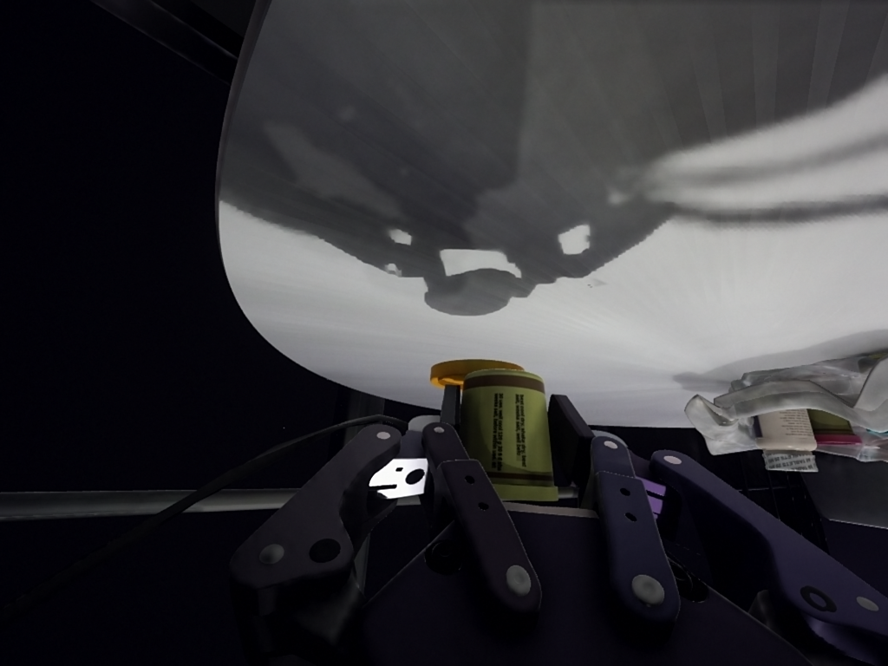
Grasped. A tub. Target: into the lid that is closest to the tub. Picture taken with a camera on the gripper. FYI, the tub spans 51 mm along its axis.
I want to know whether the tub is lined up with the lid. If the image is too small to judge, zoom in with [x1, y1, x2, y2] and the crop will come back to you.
[330, 290, 580, 540]
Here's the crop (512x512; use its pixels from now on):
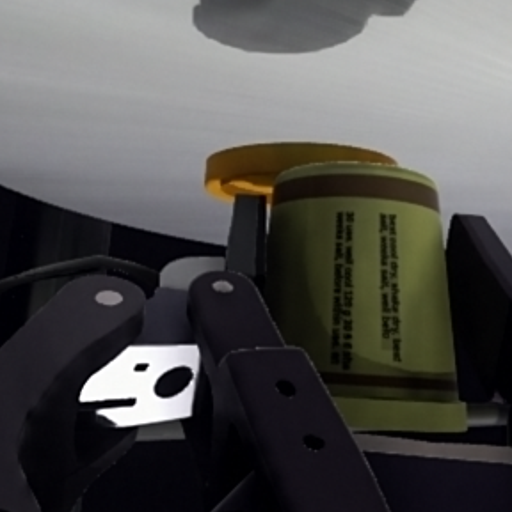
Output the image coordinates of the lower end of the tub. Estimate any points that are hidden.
(354, 181)
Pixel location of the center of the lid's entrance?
(300, 193)
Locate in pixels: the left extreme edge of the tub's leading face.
(273, 178)
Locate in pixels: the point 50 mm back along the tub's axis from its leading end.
(352, 415)
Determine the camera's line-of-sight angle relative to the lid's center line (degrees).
78.8°
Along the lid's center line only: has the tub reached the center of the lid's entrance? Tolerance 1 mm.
yes
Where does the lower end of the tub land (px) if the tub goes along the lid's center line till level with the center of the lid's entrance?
(354, 178)
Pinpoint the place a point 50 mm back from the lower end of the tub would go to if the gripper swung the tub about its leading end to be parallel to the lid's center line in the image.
(354, 415)
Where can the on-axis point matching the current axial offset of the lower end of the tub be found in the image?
(300, 196)
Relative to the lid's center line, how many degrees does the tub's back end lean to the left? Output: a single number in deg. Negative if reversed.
0.5
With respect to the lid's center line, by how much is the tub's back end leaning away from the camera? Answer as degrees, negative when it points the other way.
-1.9
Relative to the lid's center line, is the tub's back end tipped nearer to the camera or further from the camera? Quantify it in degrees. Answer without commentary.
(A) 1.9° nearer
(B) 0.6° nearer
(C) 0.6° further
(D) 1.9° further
A
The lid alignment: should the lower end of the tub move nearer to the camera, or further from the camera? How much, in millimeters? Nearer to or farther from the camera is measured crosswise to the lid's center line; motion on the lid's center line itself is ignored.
Hard to tell from this view: probably between 18 mm further and 28 mm further. I'd look again from closer, or from another side.
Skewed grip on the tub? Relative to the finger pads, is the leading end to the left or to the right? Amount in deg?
left, 0.8°
